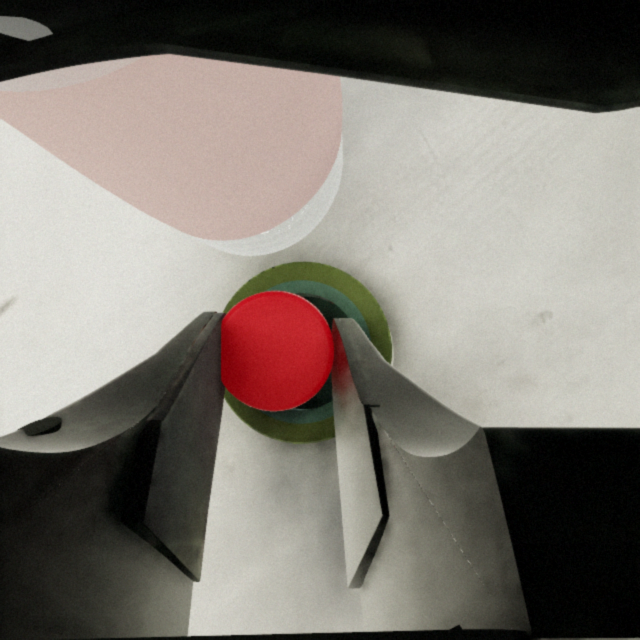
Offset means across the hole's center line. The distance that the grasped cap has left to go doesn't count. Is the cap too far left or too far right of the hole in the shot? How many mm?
Left, 4 mm
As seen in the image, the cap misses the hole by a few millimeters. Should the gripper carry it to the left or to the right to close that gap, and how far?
To the right, 4 mm
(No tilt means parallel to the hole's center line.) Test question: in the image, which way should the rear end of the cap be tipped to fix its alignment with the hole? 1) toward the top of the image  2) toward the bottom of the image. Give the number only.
1
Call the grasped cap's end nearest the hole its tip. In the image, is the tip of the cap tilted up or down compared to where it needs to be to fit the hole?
up
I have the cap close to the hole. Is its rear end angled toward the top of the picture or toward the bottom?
Bottom
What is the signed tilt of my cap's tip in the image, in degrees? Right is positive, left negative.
-10.3°
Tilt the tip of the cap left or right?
Right
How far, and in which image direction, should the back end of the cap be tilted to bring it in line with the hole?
10.3° to the left
